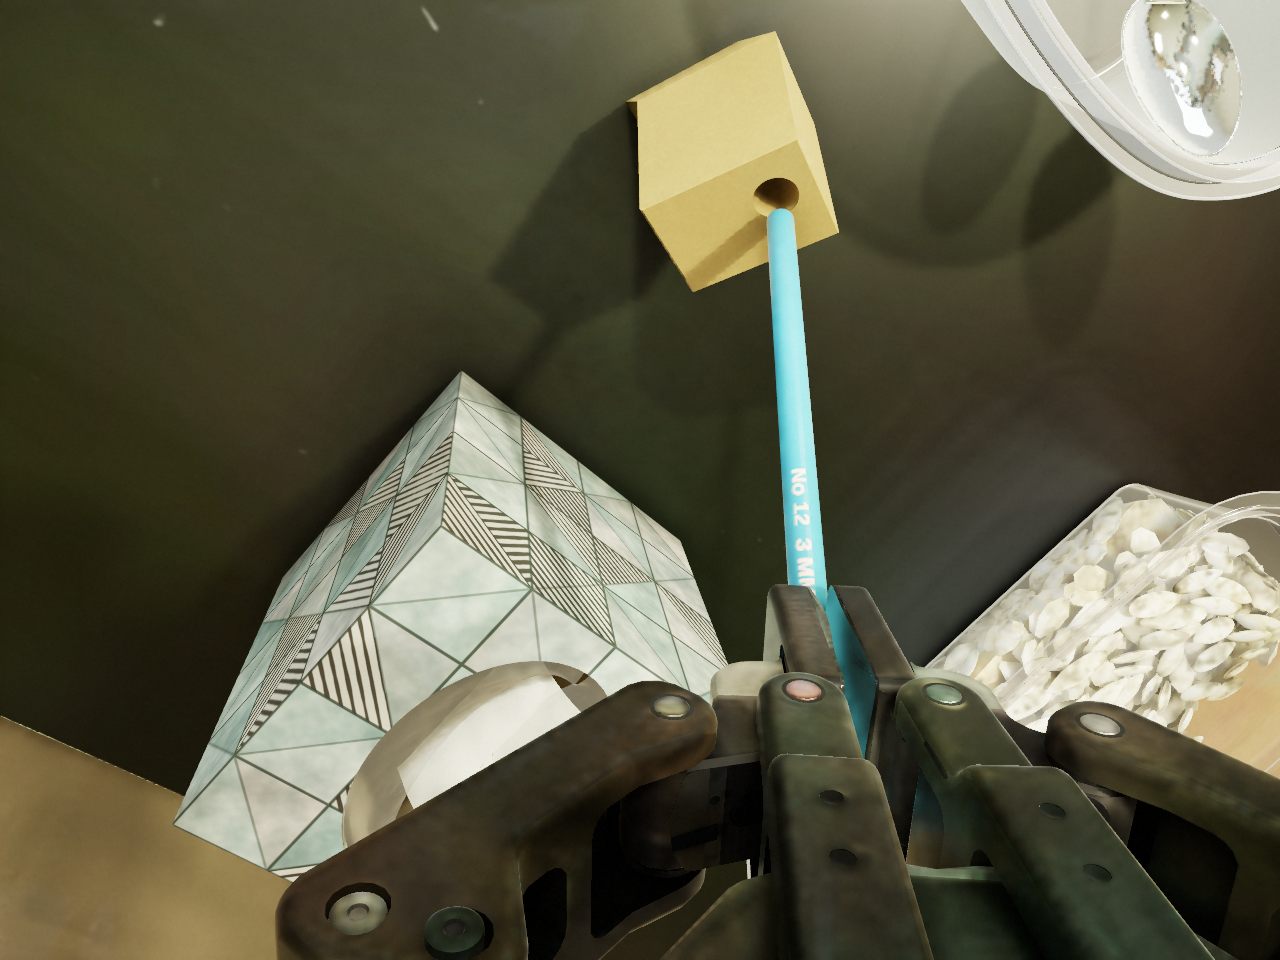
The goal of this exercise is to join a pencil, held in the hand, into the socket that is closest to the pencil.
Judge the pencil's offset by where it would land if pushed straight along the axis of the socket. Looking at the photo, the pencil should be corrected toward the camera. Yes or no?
Yes
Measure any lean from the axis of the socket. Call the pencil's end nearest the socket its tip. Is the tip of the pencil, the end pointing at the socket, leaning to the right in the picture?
Yes
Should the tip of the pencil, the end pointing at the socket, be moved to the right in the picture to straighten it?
No
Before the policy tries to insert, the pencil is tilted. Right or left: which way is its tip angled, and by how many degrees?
Right, 3 degrees
